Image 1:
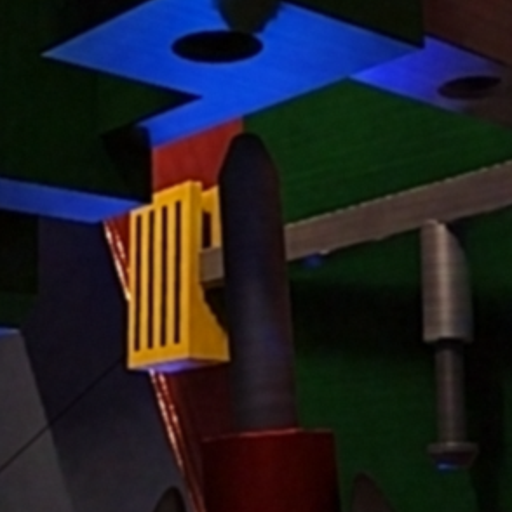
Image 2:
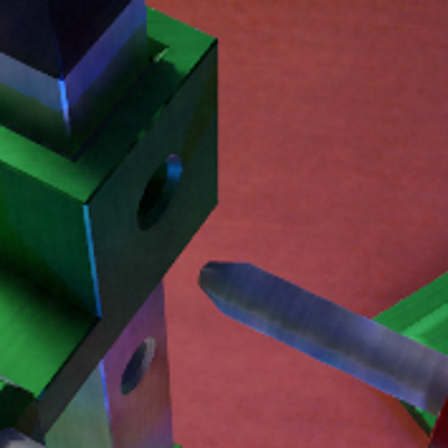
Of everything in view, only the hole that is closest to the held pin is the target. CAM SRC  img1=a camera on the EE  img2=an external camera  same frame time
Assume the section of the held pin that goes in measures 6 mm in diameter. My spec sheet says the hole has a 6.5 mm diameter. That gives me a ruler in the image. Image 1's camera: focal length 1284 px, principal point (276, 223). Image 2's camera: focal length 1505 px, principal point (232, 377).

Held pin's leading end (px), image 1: (245, 136)
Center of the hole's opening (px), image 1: (217, 45)
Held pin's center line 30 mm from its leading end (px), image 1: (268, 448)
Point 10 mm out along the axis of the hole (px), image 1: (220, 147)
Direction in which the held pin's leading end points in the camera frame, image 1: [-0.07, -0.97, 0.24]
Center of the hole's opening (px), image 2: (157, 192)
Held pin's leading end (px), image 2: (202, 272)
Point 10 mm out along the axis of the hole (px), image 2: (240, 233)
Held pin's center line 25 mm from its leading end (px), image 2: (418, 375)
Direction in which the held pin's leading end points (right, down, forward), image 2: [-0.88, -0.43, 0.22]
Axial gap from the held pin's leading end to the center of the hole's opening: 7.1 mm
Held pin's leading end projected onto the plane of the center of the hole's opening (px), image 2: (145, 243)
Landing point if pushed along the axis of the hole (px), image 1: (243, 66)
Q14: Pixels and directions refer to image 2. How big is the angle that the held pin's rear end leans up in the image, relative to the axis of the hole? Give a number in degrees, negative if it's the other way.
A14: +2
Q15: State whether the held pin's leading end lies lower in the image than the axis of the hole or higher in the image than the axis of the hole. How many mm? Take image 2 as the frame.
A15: Lower, 5.3 mm
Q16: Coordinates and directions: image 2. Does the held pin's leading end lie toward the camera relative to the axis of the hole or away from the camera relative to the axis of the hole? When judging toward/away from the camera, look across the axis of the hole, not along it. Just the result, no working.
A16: Away
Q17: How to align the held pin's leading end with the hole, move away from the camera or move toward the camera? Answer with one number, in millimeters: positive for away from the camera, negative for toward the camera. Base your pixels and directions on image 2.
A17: -3.7
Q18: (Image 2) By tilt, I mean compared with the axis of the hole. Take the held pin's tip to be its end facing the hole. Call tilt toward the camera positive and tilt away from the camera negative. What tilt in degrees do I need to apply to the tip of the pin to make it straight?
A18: -2°
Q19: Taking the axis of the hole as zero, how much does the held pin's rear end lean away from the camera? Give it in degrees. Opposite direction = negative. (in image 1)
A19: -1
